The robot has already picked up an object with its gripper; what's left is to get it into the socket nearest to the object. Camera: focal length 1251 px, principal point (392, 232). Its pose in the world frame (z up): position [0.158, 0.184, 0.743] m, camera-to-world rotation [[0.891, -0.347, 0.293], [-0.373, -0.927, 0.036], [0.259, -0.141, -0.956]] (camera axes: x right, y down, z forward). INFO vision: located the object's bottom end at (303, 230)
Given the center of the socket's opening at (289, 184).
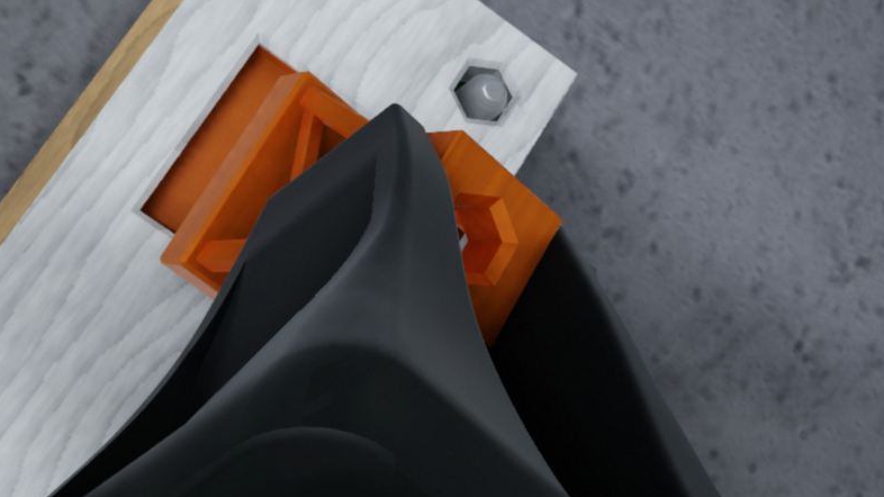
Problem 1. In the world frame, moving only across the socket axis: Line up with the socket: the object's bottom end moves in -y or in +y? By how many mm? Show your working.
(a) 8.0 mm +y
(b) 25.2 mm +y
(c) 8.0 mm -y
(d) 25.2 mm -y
Move right ≈ 0.6 mm, along [0.92, -0.39, 0.00]
Move down in the image ≈ -8.9 mm, along [-0.39, -0.92, 0.00]
y: 0.6 × -0.39 + -8.9 × -0.92 = 8.0 mm
Answer: a
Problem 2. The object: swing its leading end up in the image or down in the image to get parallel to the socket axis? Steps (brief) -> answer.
Leading end at (303, 230)
30 mm back along its center line: (422, 236)
If it were straight, that would be at (355, 191)
The difference has a component of 39.8 px down in the image
At about 8.73 px/mm, that's 39.8 / 8.73 = 4.6 mm
Its back end leans asin(4.6 / 30) = 9° that way, so its leading end points up in the image
Answer: Down
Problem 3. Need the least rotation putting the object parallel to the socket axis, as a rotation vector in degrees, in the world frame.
[-14, -11, 0]
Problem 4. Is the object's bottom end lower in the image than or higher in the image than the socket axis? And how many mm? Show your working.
Leading end at (303, 230), socket at (289, 184)
Gap along the axis ≈ 14.3 mm
Pushed straight in, it lands at (285, 244)
Its miss has a component of 60.0 px down in the image
Scale that way ≈ 6.75 px/mm
Offset = 60.0 / 6.75 = 8.9 mm
Answer: Lower, 8.9 mm
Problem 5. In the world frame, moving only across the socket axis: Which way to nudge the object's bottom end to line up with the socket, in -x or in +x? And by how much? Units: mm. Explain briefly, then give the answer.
Move right ≈ 0.6 mm, along [0.92, -0.39, 0.00]
Move down in the image ≈ -8.9 mm, along [-0.39, -0.92, 0.00]
x: 0.6 × 0.92 + -8.9 × -0.39 = 4.0 mm
Answer: +x, 4.0 mm
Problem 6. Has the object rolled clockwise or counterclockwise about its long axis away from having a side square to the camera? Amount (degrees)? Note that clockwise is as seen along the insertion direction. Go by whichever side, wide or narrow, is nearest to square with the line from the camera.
Clockwise, 32°
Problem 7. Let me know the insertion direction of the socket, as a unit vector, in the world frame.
[0.00, 0.00, -1.00]
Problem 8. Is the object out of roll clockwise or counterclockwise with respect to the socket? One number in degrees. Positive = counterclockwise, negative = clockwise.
1
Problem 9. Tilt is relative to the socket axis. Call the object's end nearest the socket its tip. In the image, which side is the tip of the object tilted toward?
Left
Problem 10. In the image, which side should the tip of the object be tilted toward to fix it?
Right
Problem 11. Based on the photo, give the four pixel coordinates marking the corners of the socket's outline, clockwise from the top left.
(259, 36), (433, 160), (320, 335), (135, 209)
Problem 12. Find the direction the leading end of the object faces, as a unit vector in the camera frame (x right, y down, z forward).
[-0.51, -0.03, 0.86]
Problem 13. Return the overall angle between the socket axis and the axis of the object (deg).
18°
